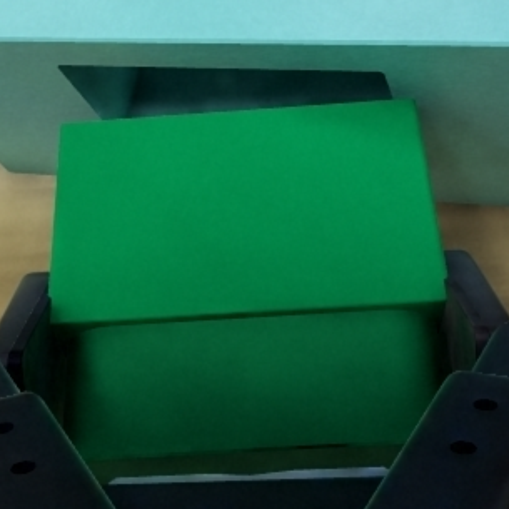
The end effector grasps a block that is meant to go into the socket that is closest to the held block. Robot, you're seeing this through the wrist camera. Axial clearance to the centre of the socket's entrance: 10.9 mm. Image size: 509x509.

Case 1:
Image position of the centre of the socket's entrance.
(235, 110)
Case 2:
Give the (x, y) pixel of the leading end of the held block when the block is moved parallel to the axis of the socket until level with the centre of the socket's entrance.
(251, 106)
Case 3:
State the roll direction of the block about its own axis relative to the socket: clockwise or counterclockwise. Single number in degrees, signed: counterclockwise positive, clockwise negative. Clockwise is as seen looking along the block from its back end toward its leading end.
-13
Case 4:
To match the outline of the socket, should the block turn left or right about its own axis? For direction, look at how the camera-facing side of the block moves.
left
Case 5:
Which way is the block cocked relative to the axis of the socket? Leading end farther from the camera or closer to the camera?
farther
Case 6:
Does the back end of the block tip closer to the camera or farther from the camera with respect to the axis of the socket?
closer
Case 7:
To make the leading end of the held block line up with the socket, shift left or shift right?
left
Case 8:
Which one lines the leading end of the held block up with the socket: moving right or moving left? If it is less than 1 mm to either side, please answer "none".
left
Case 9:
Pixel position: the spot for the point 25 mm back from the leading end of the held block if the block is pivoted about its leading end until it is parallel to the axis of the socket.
(213, 284)
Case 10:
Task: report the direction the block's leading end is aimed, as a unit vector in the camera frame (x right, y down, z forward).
[-0.02, -0.79, 0.61]
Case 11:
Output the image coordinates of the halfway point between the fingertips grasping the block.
(249, 309)
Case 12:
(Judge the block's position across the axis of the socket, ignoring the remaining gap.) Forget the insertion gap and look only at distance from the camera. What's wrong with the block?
Too close to the camera.
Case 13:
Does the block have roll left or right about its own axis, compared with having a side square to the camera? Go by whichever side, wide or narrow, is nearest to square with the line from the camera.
left
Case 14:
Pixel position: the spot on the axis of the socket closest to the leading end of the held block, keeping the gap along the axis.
(224, 160)
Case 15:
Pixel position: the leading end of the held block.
(240, 157)
